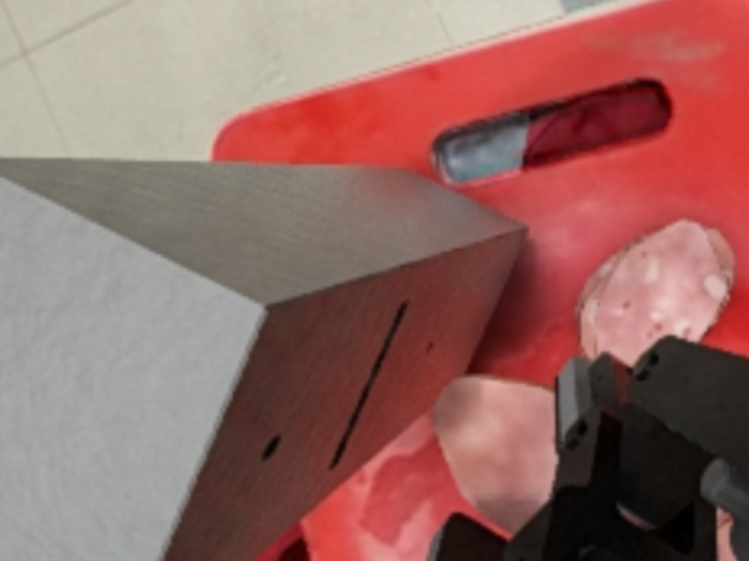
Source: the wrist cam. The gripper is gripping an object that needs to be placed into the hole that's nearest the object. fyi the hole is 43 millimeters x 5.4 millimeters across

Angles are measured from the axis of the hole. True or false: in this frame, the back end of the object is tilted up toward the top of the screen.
False
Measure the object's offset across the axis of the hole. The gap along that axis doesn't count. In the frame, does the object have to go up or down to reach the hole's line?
It has to go down in the frame.
